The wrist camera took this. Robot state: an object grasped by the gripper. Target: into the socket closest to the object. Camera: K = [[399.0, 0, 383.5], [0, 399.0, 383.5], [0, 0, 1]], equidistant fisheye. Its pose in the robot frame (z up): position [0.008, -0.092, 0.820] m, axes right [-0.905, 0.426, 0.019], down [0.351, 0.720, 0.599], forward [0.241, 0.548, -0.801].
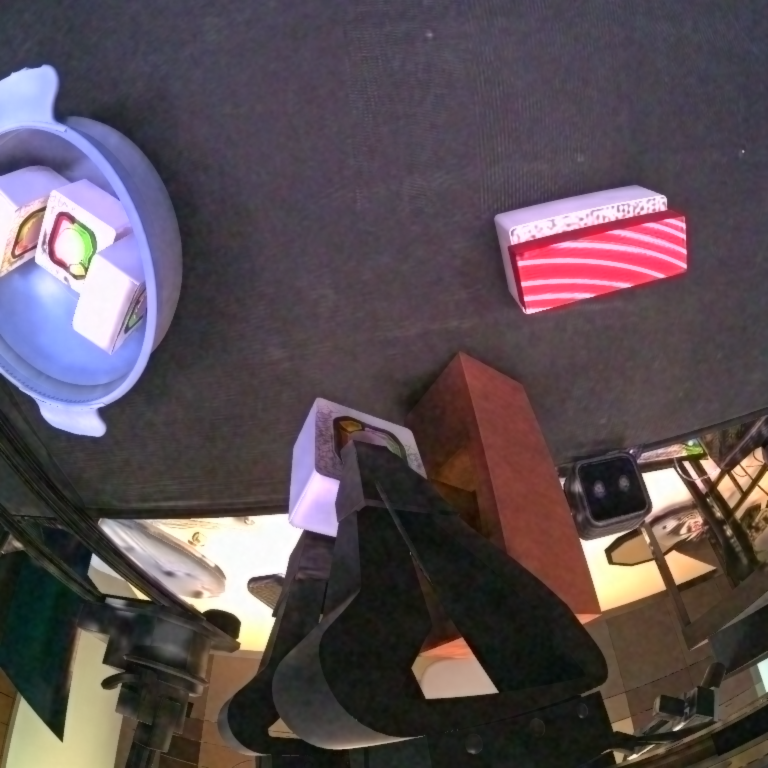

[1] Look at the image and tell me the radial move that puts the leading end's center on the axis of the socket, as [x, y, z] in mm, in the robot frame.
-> [1.4, 1.0, -0.8]
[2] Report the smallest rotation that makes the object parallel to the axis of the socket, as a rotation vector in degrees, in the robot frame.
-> [2, 1, -2]
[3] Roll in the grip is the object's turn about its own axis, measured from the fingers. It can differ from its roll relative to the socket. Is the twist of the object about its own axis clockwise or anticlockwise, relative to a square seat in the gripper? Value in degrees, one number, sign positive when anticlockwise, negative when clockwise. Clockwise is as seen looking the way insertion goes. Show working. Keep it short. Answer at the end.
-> Across its leading end, its midline runs from (391, 508) to (422, 463)
Square in the fingers, that would run from (391, 505) to (423, 465)
So it's rolled about 6° anticlockwise
Answer: +6
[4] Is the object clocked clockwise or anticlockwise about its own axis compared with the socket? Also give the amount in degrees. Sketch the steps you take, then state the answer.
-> Across its leading end, its midline runs from (391, 508) to (422, 463)
Matched to the socket, that would run from (391, 503) to (423, 468)
So it's rolled about 12° anticlockwise
Answer: 12 degrees anticlockwise
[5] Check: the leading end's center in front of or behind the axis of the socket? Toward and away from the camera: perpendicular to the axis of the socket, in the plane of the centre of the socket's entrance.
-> In front
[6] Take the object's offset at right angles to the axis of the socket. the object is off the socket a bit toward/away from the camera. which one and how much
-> toward, 1.8 mm
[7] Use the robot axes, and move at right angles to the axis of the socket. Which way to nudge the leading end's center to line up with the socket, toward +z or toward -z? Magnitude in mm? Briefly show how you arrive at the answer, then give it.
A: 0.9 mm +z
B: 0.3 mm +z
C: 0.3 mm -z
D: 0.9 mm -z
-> Move toward the bottom of the picture ≈ 0.5 mm, along [0.56, 0.40, 0.72]
Move away from the viewer ≈ 1.8 mm, along [0.59, 0.42, -0.69]
z: 0.5 × 0.72 + 1.8 × -0.69 = -0.9 mm
Answer: D
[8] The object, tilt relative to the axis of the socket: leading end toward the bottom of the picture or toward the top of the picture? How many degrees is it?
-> 3 degrees up
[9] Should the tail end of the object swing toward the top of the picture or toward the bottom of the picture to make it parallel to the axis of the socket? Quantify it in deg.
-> 3 degrees up
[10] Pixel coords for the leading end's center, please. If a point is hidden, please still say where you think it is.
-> (406, 486)
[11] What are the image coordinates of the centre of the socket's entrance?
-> (453, 503)
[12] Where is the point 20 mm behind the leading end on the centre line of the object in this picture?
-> (352, 471)
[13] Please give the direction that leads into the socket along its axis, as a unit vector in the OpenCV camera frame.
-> [0.87, 0.39, 0.31]
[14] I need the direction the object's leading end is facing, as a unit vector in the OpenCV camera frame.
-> [0.88, 0.34, 0.32]
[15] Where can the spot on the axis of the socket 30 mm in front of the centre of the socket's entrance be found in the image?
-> (381, 480)
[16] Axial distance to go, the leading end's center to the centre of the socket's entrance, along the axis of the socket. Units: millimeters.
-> 21.2 mm
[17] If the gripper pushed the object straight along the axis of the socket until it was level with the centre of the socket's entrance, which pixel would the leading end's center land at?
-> (456, 503)
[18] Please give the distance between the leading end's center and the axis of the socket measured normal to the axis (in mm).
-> 1.9
